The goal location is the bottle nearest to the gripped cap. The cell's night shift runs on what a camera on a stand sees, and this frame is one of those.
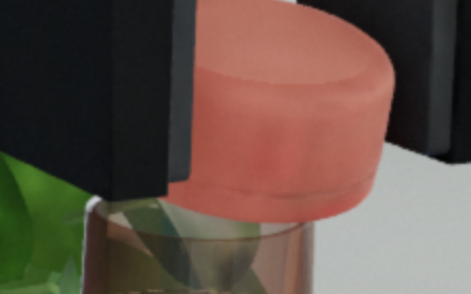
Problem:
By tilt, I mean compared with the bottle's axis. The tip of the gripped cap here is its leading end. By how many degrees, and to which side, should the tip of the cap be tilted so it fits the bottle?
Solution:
6° to the right

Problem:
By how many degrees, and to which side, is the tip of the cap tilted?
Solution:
6° to the left

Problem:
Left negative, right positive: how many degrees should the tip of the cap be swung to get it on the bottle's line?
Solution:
6°

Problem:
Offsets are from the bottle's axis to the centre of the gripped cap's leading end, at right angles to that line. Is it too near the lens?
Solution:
Yes

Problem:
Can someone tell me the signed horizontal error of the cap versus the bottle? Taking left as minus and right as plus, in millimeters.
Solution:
+4 mm

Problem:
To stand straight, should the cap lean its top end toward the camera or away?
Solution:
away

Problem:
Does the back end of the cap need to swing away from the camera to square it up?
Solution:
Yes

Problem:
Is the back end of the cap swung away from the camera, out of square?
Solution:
No
